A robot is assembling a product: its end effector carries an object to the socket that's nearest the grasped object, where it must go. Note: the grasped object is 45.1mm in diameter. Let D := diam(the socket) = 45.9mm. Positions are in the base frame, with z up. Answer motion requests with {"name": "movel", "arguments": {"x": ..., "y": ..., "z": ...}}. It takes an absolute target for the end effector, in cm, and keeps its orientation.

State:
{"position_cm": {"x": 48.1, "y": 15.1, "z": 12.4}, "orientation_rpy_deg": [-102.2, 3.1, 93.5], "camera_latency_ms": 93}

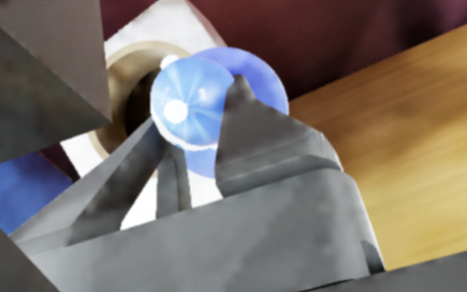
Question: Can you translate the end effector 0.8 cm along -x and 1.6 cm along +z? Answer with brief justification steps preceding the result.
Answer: Now at {"x": 48.1, "y": 15.1, "z": 12.4}
Move by {"x": -0.8, "y": 0.0, "z": 1.6}
x: 48.1 - 0.8 = 47.3
y: 15.1 + 0.0 = 15.1
z: 12.4 + 1.6 = 14.0
=> {"name": "movel", "arguments": {"x": 47.3, "y": 15.1, "z": 14.0}}
